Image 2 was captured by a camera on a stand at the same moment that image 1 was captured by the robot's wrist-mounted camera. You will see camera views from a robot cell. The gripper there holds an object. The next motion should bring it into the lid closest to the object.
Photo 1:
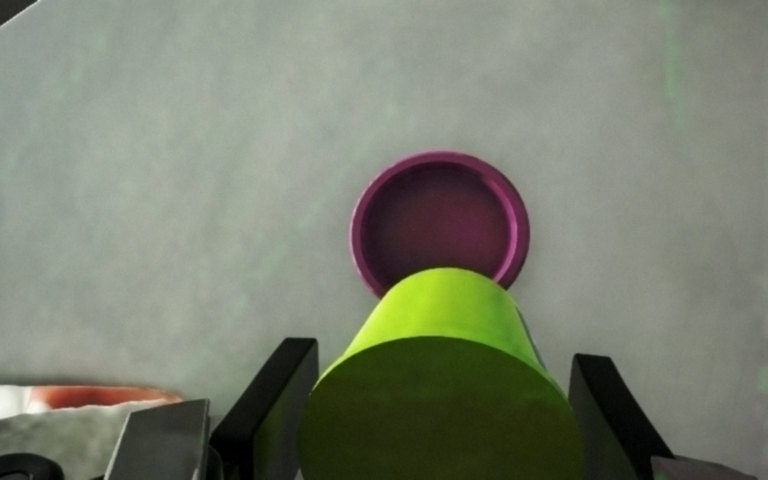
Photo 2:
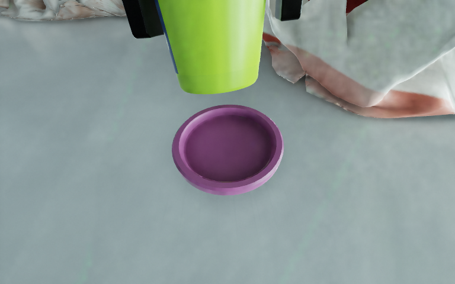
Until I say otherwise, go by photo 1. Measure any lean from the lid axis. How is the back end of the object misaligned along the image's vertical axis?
Tilted down
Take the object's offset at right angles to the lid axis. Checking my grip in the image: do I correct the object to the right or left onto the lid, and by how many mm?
Left, 3.7 mm
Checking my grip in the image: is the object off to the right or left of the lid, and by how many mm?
Right, 3.7 mm
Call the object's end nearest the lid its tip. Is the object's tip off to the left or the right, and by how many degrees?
The left, 3.8°
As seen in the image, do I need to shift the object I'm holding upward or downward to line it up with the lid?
upward
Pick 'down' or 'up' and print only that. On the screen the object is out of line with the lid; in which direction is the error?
down
